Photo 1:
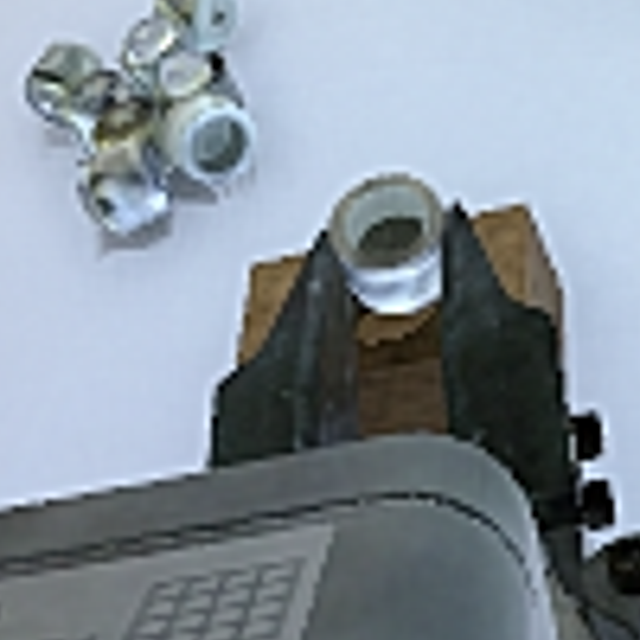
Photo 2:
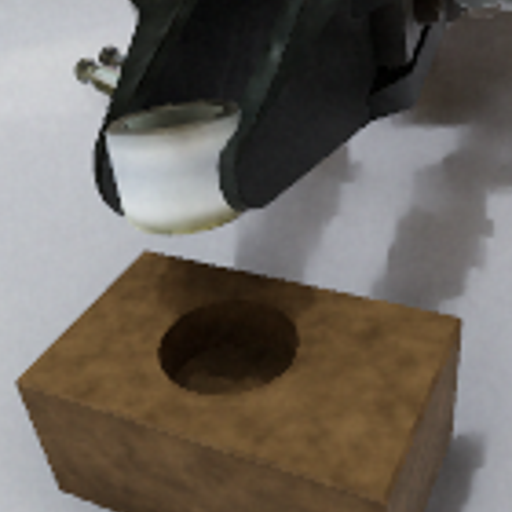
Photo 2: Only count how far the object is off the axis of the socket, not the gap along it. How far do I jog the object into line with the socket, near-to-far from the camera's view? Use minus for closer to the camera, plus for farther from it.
-9.7 mm
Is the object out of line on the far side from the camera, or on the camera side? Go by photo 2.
On the far side from the camera, 9.7 mm.
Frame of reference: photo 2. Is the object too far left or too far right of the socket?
left
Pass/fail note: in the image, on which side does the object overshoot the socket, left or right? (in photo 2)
Left
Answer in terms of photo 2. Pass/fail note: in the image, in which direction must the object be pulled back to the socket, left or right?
Right
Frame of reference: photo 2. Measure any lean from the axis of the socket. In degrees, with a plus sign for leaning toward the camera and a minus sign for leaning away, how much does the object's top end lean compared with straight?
-13°
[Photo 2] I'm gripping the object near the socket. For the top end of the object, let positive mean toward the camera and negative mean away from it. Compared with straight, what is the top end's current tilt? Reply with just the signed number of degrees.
-13
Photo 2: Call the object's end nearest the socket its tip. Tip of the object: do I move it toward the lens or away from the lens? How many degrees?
Away from the lens, 13°
